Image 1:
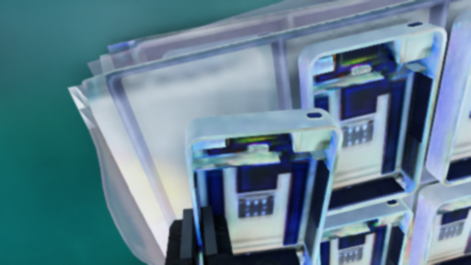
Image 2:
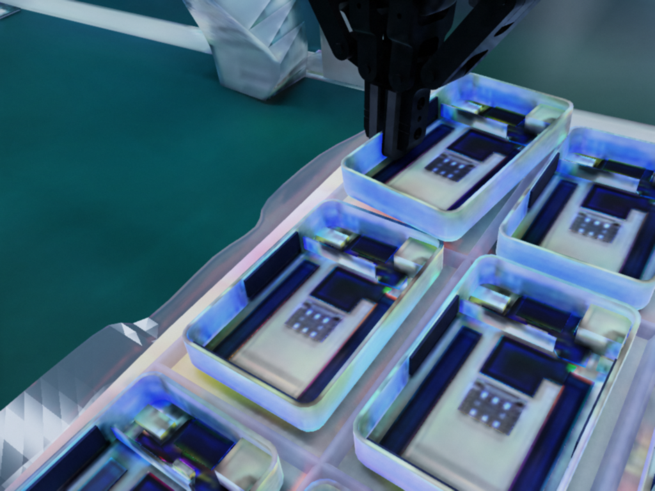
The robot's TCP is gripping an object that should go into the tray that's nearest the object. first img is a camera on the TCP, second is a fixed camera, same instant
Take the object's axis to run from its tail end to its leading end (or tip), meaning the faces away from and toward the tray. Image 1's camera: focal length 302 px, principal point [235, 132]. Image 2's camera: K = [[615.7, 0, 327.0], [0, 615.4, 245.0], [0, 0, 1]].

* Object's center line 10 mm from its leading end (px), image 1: [259, 207]
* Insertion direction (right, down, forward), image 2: [0.08, 0.75, 0.66]
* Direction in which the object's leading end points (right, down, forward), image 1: [-0.13, -0.54, 0.83]
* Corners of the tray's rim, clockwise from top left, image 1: [111, 77], [278, 40], [296, 212], [180, 240]
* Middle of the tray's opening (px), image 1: [220, 157]
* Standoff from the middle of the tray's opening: 18 mm
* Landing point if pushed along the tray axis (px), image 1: [249, 173]
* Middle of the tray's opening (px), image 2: [446, 168]
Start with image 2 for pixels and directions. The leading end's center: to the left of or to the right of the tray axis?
Right
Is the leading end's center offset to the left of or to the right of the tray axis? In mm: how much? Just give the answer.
6 mm right
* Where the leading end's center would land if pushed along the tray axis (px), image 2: [456, 192]
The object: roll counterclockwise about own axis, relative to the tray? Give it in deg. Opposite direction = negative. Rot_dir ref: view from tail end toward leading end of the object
-9
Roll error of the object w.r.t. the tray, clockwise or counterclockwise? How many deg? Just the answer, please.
9° clockwise
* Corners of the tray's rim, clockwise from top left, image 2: [325, 204], [430, 104], [556, 135], [467, 255]
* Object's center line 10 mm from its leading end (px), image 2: [459, 147]
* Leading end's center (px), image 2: [458, 163]
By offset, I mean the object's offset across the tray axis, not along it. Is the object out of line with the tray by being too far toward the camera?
Yes
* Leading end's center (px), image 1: [255, 193]
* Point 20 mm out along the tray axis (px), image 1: [225, 179]
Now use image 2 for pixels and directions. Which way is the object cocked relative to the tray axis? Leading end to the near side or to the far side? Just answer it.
Far side
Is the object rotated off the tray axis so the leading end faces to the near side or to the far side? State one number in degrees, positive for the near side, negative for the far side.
-2
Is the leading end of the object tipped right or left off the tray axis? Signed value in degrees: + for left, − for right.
-2
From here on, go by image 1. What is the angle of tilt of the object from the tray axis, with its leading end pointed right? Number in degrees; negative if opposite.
1
